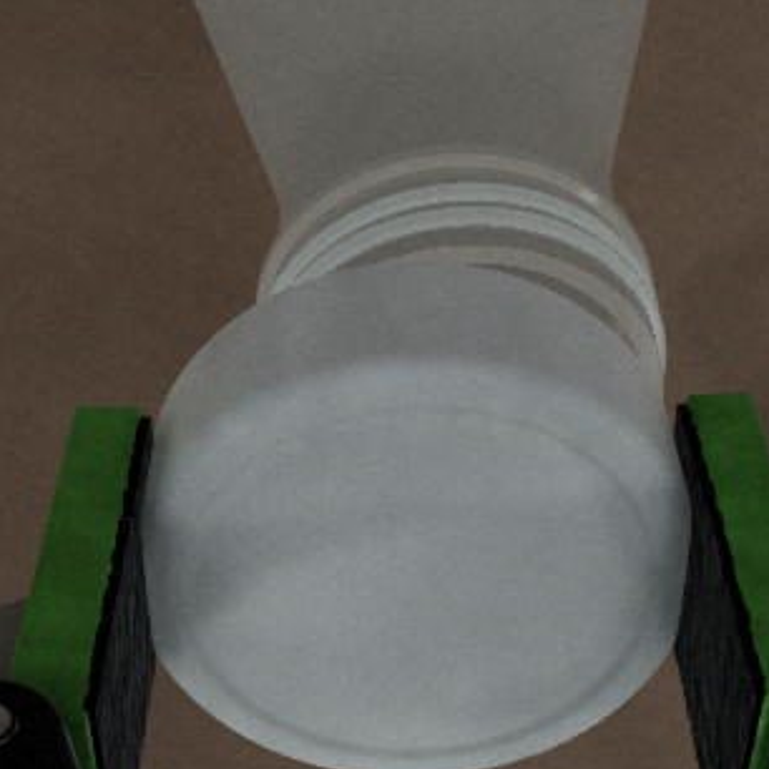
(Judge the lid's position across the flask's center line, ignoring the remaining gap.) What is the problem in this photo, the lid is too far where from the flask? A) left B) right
A
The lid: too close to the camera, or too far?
Too close
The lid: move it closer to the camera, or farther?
Farther
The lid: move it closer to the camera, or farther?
Farther
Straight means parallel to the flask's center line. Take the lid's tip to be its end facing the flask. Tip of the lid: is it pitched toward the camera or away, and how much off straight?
Away, 6°
